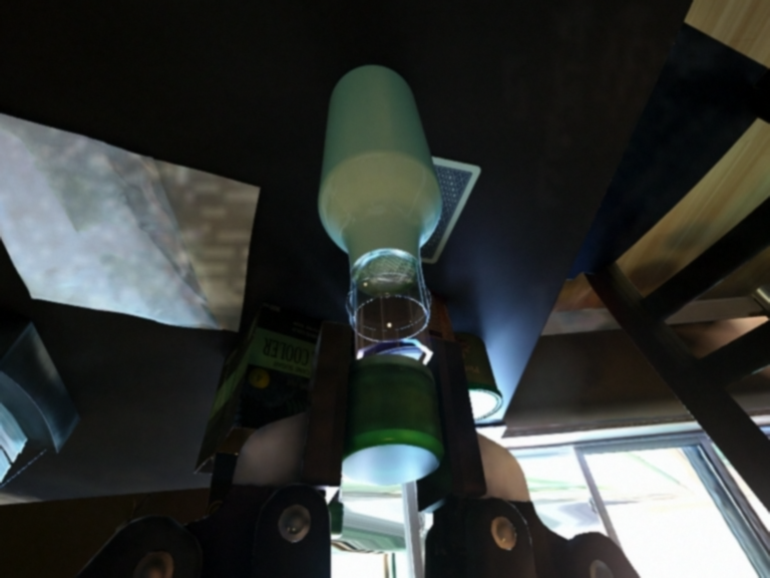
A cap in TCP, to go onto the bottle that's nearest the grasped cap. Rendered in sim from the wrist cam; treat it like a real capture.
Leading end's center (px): (383, 383)
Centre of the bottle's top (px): (393, 359)
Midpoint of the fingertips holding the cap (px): (384, 346)
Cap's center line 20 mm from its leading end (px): (388, 463)
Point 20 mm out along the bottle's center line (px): (400, 436)
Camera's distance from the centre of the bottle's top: 9.7 cm
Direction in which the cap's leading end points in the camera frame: [-0.05, -0.66, 0.74]
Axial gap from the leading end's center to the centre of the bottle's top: 0.0055 m
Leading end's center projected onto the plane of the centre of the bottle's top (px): (382, 365)
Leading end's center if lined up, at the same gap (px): (395, 378)

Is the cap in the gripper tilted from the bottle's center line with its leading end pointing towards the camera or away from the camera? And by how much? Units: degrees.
Away, 6°

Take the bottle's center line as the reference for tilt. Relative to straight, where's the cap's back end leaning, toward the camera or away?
It's leaning toward the camera.

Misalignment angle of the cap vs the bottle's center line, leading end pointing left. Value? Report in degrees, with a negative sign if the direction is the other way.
0

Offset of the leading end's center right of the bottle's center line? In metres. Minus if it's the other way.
-0.0029

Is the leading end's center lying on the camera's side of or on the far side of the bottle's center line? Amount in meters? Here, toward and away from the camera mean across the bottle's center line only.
Far side, 0.0022 m
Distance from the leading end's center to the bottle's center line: 0.0037 m
